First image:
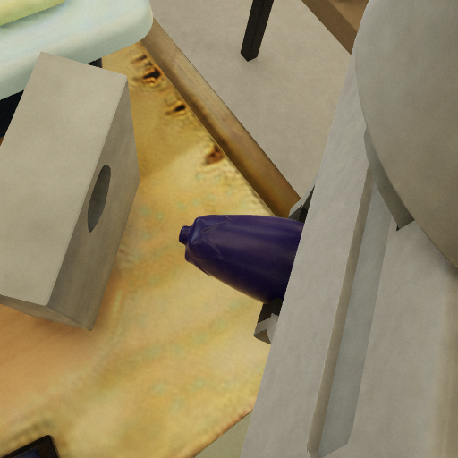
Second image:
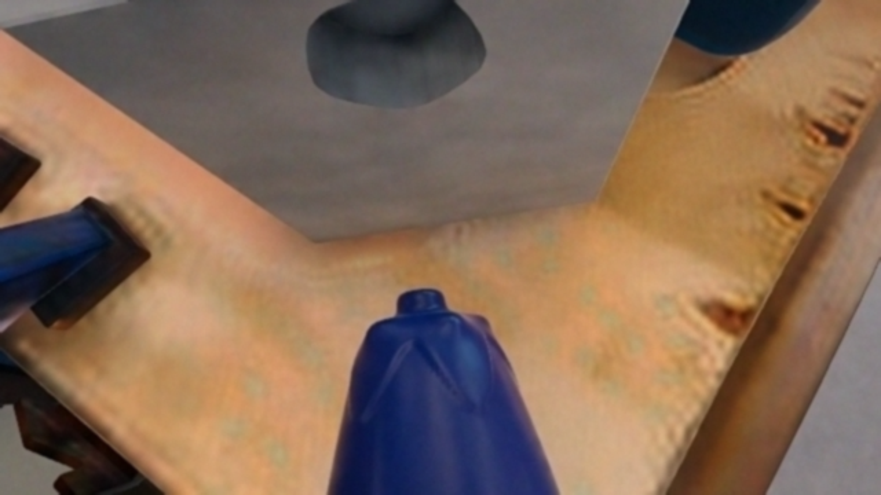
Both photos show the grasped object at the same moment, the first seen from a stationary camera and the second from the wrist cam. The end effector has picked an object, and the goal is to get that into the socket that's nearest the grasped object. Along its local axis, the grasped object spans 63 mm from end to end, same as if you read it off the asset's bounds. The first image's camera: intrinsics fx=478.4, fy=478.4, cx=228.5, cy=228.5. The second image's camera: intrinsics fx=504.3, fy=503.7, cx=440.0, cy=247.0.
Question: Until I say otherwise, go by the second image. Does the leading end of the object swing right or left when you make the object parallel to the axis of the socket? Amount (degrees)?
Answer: 0 degrees
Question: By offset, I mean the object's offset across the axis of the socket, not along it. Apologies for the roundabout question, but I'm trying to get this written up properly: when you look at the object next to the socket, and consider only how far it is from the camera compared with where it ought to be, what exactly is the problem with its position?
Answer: It's too far from the camera
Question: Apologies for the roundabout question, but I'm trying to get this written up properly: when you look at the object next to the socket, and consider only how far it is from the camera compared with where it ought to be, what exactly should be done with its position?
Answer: Move it closer to the camera
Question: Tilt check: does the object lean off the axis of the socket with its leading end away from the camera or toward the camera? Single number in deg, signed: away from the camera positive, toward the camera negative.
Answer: -3
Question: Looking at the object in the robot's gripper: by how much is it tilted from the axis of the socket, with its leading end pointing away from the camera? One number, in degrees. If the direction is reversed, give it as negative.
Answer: -3
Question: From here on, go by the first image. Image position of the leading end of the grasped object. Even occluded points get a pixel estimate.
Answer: (179, 233)
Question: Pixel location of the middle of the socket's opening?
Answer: (99, 197)
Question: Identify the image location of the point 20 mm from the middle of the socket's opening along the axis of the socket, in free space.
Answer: (152, 211)
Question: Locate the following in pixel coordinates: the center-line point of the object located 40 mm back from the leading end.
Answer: (275, 260)
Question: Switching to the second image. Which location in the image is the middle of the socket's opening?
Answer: (395, 59)
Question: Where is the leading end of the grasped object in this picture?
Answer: (419, 289)
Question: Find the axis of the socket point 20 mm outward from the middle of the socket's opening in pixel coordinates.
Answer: (409, 188)
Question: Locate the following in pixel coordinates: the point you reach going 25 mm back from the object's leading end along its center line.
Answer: (438, 467)
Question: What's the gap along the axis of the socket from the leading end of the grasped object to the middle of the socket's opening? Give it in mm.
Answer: 31.4 mm
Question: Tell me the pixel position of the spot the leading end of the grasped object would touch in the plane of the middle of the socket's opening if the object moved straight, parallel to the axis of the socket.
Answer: (400, 105)
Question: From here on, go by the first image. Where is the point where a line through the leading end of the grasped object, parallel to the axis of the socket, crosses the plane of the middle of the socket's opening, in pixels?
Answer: (101, 212)
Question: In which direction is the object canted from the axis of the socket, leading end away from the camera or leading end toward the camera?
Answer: toward
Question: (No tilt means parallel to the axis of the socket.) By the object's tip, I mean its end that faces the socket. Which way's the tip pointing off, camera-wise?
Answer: Toward the camera.
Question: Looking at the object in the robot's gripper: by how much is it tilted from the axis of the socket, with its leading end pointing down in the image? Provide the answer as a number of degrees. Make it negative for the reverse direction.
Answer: -1
